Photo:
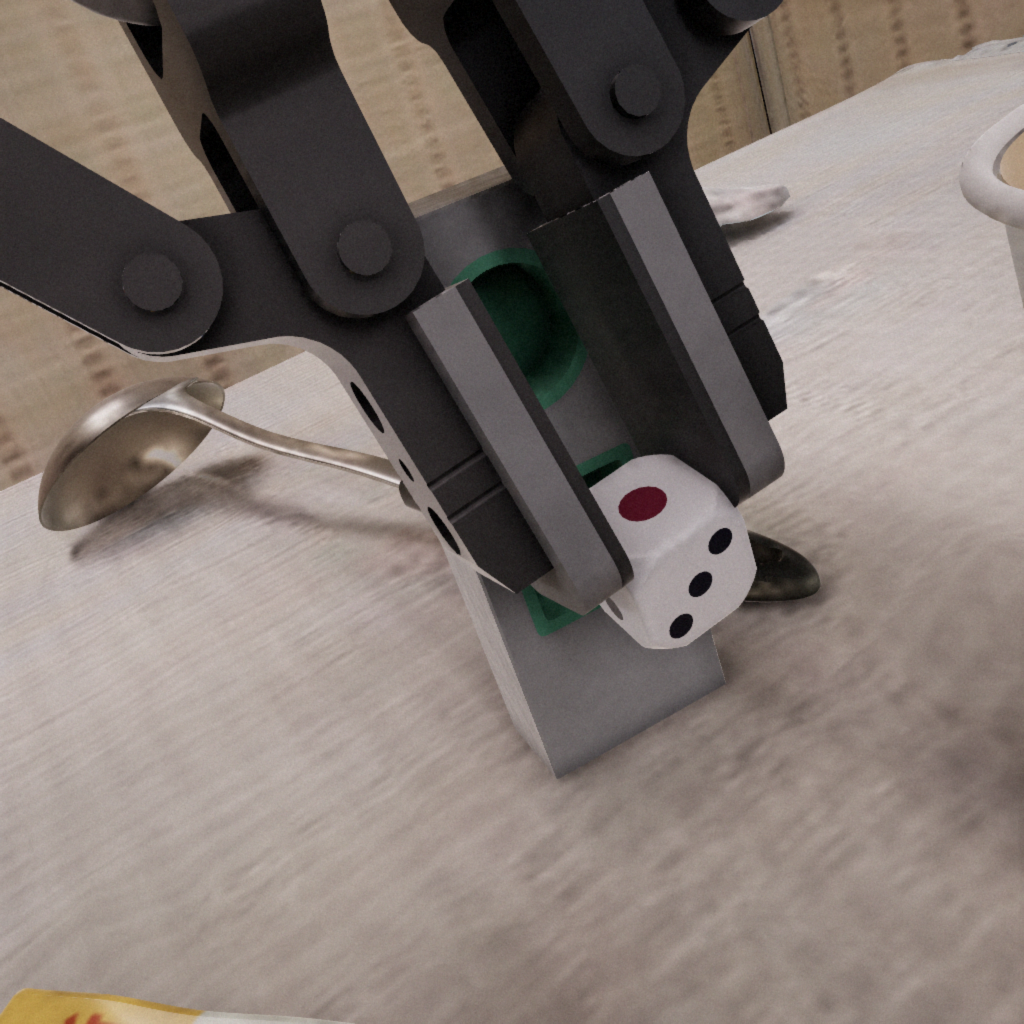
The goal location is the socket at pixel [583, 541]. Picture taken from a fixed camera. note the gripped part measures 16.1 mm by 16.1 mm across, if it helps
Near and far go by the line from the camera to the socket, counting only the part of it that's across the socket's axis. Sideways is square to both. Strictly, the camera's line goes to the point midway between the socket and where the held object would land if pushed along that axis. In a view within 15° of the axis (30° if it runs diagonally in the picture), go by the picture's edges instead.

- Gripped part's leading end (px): [621, 520]
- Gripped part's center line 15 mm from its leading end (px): [694, 579]
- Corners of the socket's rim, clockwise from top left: [506, 513], [620, 457], [654, 566], [546, 623]
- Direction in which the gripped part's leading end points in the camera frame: [-0.49, -0.45, 0.75]
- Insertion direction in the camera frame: [-0.38, -0.28, 0.88]
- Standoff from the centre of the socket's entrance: 22.0 mm
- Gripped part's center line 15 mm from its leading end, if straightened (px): [683, 558]
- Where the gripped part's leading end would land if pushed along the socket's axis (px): [549, 477]
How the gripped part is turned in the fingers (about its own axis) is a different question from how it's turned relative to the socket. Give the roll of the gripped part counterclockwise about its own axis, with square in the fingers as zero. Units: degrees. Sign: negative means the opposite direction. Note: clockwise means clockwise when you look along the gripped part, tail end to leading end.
1
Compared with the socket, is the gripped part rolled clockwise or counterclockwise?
Counterclockwise
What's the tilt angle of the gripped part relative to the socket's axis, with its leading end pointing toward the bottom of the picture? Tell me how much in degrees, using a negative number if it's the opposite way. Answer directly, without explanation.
-5
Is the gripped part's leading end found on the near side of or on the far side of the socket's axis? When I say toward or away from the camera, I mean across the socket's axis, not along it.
Near side
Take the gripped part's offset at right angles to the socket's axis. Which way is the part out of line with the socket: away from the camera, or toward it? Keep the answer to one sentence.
It is out of line toward the camera.
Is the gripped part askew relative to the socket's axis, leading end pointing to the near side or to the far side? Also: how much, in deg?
Near side, 13 degrees
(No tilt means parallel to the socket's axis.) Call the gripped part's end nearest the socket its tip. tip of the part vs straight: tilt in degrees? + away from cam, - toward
-13°
